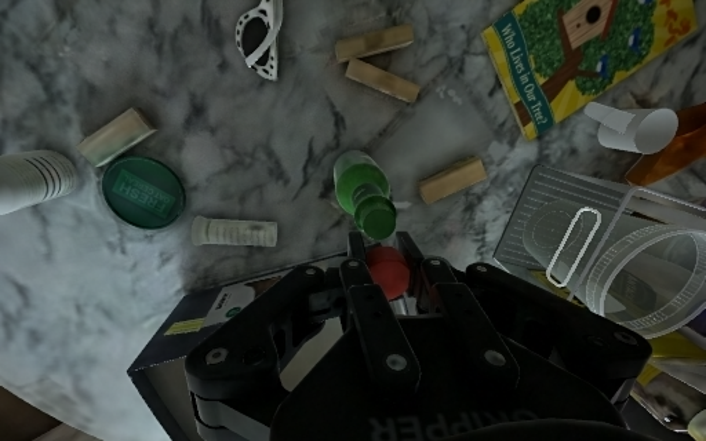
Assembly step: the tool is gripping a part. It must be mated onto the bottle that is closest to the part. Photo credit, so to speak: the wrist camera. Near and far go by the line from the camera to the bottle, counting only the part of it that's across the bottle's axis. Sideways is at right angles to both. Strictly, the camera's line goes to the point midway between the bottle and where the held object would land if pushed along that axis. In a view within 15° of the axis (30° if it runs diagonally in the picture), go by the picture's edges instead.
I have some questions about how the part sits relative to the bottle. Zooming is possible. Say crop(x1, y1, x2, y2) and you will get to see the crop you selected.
crop(320, 160, 460, 300)
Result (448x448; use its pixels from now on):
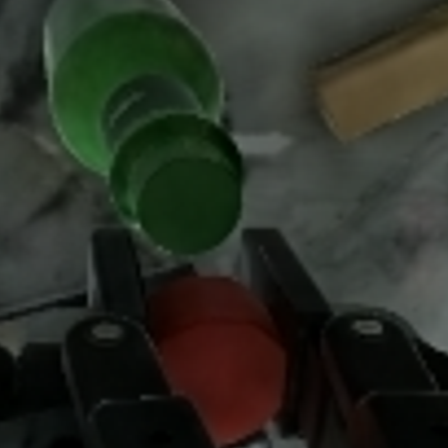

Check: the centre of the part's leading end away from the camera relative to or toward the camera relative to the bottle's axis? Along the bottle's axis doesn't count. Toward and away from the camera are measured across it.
away
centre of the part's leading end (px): [199, 336]

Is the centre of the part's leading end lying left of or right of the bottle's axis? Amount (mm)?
6.9 mm left

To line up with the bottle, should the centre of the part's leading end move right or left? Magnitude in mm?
6.9 mm right
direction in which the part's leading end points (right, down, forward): [-0.09, -0.36, 0.93]
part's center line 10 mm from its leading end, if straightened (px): [210, 368]
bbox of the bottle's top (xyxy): [137, 157, 242, 255]
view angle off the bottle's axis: 23.9°
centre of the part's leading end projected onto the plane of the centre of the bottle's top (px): [173, 263]
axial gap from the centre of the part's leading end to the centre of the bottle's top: 28.5 mm
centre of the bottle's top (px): [190, 207]
